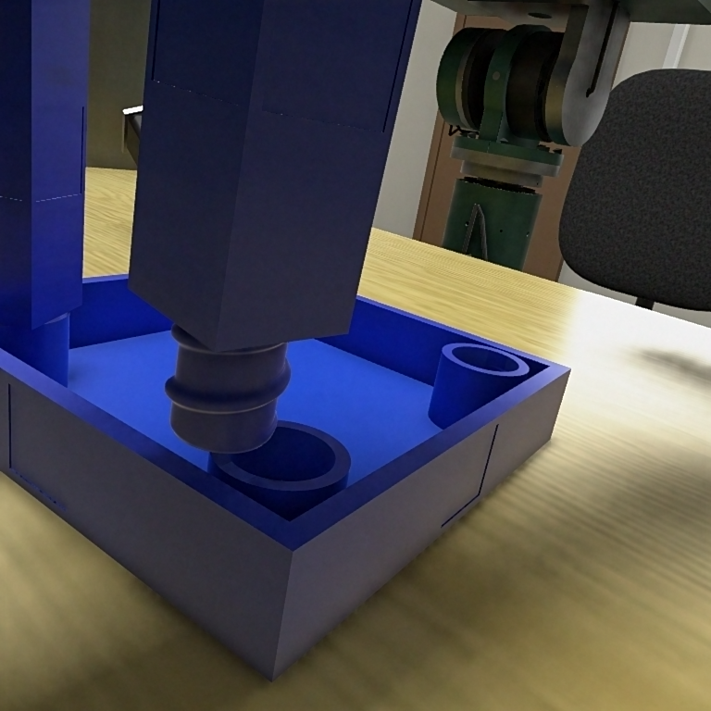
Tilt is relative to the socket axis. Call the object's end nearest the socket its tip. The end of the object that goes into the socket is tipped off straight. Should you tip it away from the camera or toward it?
toward
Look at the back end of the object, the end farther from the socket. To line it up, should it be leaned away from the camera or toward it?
Away
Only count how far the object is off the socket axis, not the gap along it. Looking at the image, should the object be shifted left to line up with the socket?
No
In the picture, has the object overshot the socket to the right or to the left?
It has overshot to the left.
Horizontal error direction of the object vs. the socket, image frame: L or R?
L
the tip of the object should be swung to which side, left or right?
right
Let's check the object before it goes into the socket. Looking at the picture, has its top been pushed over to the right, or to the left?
Right
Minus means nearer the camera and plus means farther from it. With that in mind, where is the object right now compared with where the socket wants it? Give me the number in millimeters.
-10.4 mm
